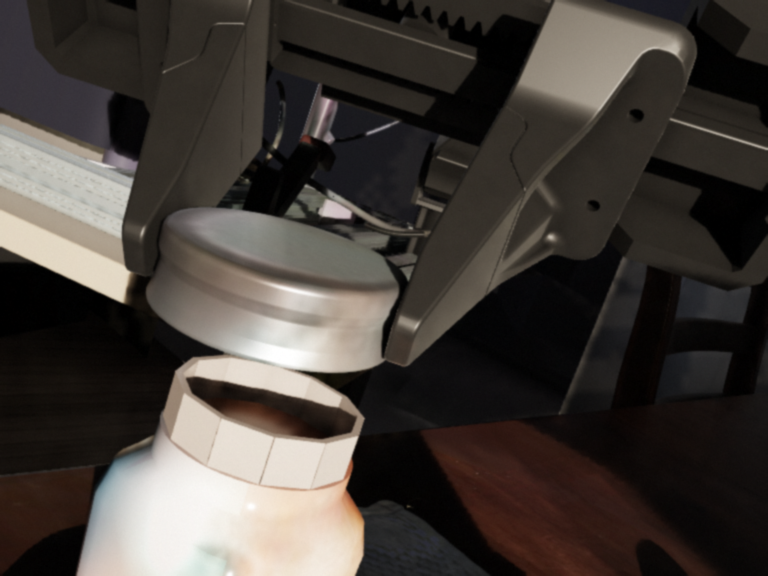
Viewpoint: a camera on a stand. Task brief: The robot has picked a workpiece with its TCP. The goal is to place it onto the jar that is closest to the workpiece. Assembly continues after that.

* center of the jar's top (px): [272, 395]
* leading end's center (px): [271, 317]
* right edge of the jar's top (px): [364, 422]
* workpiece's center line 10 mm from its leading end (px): [286, 262]
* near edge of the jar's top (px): [261, 433]
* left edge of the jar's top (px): [177, 366]
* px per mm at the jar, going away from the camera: 2.0
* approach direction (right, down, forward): [-0.32, 0.93, 0.20]
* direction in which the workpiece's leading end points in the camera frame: [-0.28, 0.92, 0.26]
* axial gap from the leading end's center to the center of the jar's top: 17 mm
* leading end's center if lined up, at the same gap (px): [299, 312]
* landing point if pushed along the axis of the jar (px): [244, 405]

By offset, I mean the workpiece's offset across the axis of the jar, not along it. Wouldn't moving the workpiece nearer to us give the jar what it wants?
No

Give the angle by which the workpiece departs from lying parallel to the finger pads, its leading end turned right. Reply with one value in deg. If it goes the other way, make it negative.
1

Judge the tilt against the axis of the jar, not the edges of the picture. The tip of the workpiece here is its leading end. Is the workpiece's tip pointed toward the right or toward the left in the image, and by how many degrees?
Toward the right, 2°

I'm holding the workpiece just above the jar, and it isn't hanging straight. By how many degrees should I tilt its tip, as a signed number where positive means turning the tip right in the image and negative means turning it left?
-2°

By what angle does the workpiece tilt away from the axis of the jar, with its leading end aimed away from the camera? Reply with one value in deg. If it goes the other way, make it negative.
4

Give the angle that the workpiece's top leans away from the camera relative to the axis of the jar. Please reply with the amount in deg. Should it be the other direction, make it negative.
-4
